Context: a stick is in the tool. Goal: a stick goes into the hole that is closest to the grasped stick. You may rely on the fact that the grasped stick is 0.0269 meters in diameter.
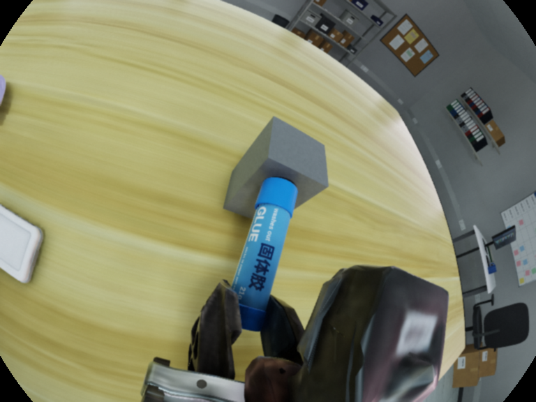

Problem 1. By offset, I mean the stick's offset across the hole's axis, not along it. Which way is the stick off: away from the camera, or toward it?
toward

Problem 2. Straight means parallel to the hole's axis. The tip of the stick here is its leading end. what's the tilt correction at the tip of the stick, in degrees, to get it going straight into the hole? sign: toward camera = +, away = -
-4°

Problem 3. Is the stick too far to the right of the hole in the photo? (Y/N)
Y

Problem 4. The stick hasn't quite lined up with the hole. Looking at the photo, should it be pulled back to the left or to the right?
It should be pulled back to the left.

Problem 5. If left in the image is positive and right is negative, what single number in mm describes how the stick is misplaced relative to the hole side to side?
-1.4 mm

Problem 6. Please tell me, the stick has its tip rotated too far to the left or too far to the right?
Too far to the right.

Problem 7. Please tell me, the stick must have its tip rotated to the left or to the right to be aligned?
To the left.
